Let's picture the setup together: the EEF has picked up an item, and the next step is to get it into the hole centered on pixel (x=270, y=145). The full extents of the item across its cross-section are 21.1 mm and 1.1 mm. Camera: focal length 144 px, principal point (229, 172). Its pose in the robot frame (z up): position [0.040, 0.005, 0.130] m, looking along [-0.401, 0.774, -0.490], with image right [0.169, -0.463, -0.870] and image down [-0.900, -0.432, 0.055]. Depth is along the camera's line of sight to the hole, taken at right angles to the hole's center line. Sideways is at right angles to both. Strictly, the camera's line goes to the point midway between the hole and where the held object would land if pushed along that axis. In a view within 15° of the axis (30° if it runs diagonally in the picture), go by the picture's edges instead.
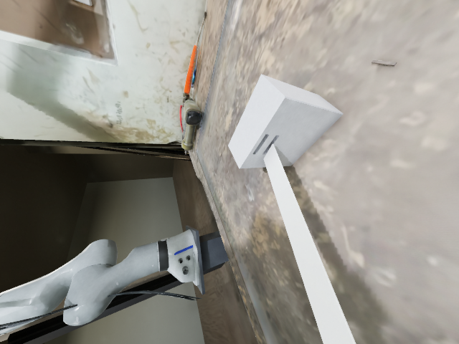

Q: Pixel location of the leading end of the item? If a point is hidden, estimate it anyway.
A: (268, 151)
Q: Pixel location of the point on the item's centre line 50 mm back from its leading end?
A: (284, 197)
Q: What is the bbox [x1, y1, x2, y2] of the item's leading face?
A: [263, 143, 273, 159]
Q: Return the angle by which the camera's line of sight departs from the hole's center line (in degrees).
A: 58°
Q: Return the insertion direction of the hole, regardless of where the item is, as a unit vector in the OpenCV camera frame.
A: [-0.34, -0.78, 0.52]
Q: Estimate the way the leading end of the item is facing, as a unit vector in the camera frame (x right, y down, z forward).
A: [-0.09, -0.78, 0.62]
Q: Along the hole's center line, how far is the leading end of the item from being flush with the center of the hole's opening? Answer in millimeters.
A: 2.2 mm
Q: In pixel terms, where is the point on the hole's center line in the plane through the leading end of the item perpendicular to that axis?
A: (271, 147)
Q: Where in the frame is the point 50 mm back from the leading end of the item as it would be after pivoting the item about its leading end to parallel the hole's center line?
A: (298, 196)
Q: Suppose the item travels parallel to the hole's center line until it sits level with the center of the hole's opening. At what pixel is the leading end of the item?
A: (267, 150)
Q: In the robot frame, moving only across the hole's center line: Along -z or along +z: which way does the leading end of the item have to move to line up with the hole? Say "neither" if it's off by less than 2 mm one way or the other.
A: neither
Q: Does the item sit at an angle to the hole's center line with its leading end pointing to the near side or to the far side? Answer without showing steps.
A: far side
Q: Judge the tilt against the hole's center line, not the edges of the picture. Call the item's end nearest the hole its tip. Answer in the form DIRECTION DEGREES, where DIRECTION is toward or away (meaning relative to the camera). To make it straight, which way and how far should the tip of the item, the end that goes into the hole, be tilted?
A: toward 12
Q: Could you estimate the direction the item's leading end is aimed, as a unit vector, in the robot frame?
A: [0.44, 0.86, -0.27]
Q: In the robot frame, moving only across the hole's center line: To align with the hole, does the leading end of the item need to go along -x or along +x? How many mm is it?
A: +x, 5.7 mm
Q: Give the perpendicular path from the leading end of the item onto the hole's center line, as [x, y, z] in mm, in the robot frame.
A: [5.7, -2.8, 0.4]
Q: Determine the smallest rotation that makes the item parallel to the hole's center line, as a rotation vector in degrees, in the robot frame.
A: [14, -7, 1]
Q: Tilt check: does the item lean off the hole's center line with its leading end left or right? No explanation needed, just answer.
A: right
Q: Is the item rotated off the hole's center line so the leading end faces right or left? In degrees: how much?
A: right, 10°
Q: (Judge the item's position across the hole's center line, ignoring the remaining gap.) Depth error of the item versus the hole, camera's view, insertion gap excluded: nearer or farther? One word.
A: farther
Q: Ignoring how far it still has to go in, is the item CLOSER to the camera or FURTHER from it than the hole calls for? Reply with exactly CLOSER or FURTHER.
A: FURTHER
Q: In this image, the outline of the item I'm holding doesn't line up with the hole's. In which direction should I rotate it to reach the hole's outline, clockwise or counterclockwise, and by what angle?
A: Clockwise, 8°.
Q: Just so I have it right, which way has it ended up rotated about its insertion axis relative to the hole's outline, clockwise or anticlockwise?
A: Anticlockwise
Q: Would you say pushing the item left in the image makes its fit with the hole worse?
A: Yes
